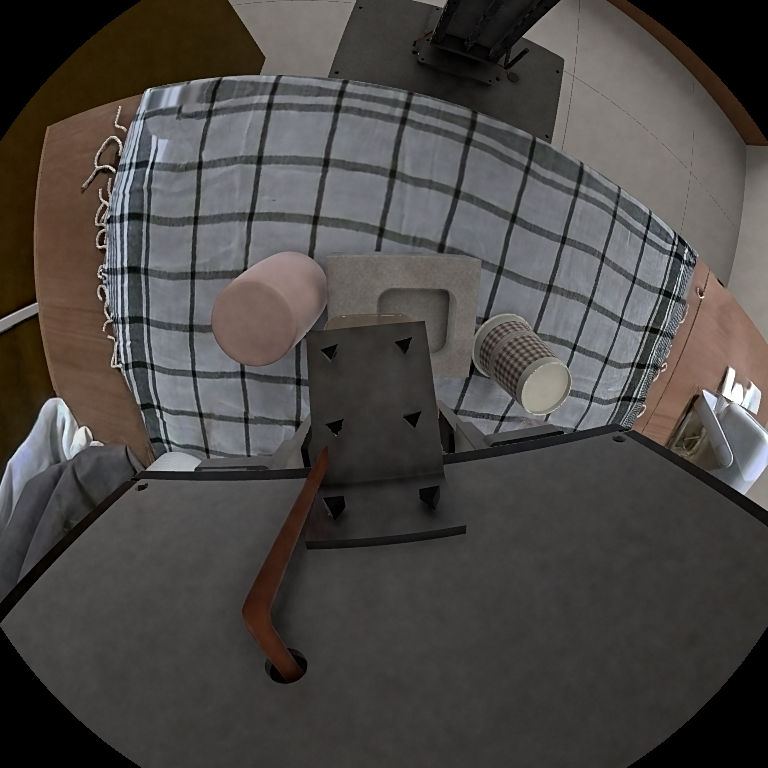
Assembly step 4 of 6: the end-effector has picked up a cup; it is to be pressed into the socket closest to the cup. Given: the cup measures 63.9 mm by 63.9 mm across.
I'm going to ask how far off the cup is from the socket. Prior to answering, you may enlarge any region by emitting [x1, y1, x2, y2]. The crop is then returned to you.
[220, 170, 550, 500]
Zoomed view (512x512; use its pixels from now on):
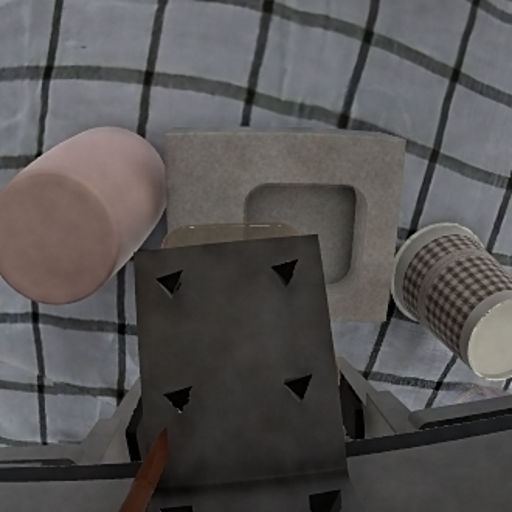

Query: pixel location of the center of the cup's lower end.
(233, 287)

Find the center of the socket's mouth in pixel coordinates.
(305, 243)

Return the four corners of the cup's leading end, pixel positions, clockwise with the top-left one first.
(158, 225), (304, 220), (298, 341), (171, 346)

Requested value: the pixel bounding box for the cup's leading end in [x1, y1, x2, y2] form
[158, 220, 304, 346]

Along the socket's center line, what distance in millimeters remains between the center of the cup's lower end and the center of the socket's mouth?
34.7 mm

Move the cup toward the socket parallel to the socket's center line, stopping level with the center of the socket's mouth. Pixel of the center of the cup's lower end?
(232, 262)

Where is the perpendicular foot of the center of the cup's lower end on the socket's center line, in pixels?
(316, 266)

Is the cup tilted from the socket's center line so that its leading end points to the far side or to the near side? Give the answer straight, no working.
near side

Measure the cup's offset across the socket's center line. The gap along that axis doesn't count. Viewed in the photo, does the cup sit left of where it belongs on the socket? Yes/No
Yes

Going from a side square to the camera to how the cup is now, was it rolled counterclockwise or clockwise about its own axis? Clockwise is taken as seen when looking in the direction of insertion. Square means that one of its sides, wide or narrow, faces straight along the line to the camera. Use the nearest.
clockwise

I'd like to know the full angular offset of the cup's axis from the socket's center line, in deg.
5°
